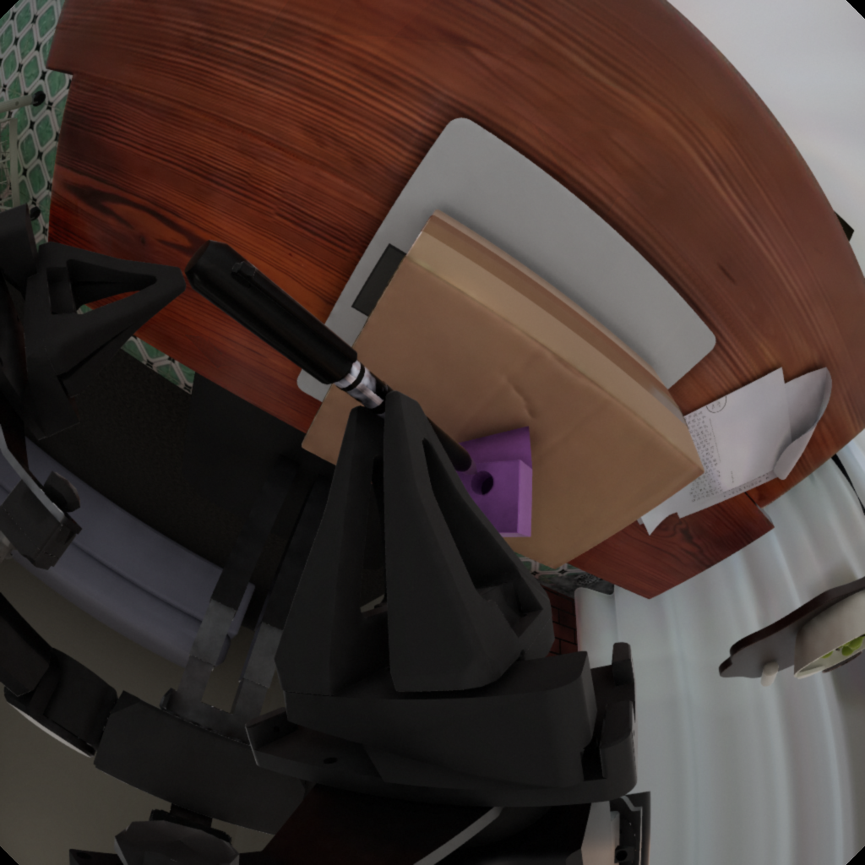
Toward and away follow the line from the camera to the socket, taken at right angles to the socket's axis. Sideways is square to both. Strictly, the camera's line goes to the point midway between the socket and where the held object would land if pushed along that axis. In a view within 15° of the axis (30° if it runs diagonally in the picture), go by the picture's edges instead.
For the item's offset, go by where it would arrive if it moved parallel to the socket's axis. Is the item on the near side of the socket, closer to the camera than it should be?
No
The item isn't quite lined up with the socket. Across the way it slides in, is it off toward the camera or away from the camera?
away
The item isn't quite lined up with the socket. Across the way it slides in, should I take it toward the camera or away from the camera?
toward
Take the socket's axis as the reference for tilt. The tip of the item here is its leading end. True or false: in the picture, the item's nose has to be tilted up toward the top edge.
True
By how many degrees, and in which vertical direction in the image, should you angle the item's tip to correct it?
4° up
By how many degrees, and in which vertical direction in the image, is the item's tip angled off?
4° down
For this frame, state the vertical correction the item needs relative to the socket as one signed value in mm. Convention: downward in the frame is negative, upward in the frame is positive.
-2.6 mm
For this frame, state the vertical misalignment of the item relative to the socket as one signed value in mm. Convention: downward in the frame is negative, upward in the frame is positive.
+2.6 mm
